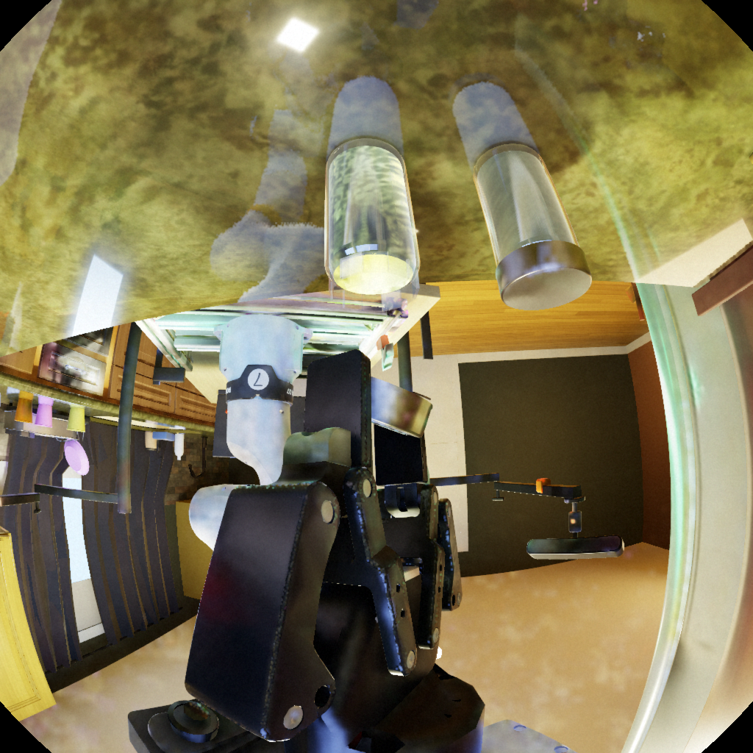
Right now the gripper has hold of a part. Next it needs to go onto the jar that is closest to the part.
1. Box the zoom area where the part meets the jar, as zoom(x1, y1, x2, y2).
zoom(280, 230, 510, 460)
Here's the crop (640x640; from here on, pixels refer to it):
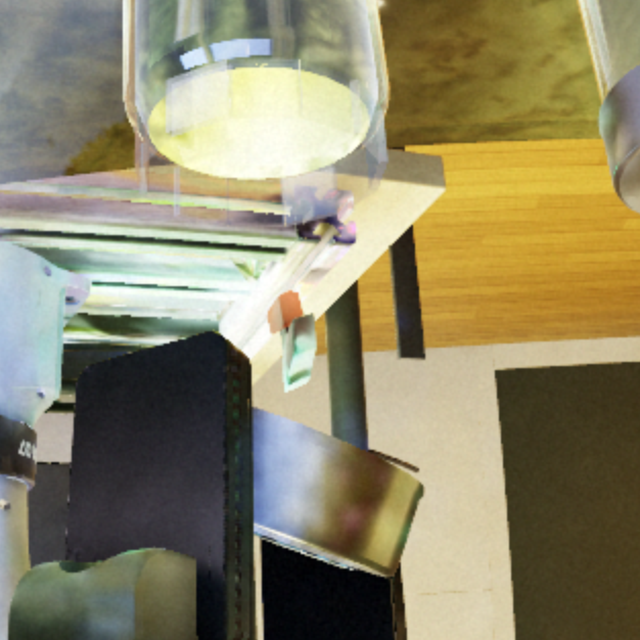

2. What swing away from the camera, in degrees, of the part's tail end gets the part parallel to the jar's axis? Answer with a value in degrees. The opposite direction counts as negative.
-4

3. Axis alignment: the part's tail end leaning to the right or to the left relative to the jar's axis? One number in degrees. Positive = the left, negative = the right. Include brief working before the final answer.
Leading end at (271, 437)
10 mm back along its center line: (246, 504)
If it were straight, that would be at (273, 508)
The difference has a component of 27.0 px to the left
At about 7.22 px/mm, that's 27.0 / 7.22 = 3.7 mm
Its tail end leans asin(3.7 / 10) = 22° that way, so its leading end points to the right
Answer: 22
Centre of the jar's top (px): (260, 176)
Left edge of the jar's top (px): (134, 182)
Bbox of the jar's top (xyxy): [134, 112, 386, 227]
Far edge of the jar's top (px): (262, 228)
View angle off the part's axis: 83°
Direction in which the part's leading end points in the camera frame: [0.34, -0.93, 0.15]
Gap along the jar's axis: 41.6 mm
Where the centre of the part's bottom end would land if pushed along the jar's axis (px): (261, 171)
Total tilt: 22°
